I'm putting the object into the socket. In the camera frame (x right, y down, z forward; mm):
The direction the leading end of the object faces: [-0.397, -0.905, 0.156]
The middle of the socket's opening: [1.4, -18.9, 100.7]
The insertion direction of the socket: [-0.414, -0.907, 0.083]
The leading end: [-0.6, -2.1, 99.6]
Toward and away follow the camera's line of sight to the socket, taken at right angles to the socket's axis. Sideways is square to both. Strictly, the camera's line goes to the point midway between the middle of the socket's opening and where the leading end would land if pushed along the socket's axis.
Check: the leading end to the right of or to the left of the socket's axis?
Left
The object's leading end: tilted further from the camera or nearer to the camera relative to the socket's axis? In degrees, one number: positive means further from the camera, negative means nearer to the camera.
4
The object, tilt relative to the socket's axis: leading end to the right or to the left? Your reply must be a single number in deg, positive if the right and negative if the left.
1
